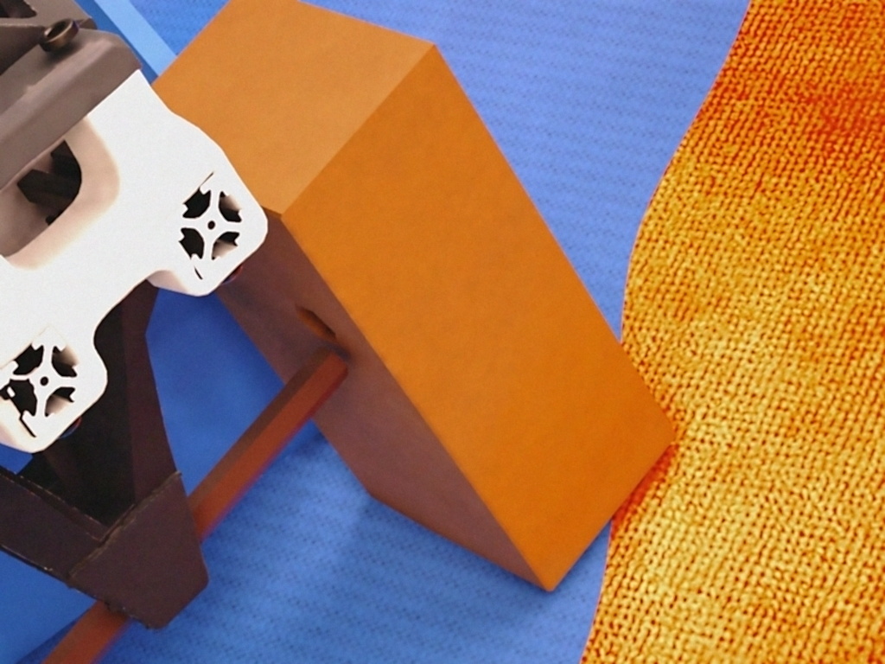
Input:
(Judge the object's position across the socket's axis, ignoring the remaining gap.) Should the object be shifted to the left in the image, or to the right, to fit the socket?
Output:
It should be shifted to the left.
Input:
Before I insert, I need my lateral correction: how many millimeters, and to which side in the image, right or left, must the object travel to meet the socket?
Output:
6.3 mm, left
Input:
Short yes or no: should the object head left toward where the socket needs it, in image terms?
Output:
Yes
